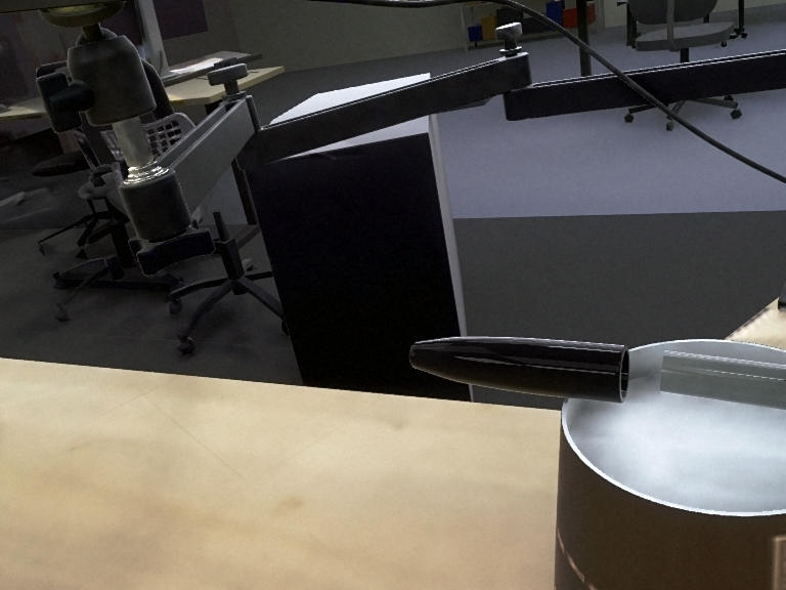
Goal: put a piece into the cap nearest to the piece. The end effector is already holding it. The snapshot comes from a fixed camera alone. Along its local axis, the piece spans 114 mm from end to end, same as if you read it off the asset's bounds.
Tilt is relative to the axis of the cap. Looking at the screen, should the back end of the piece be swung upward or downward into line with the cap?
upward
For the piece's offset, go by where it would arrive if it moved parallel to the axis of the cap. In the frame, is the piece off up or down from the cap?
up
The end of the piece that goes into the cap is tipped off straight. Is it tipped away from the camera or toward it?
toward
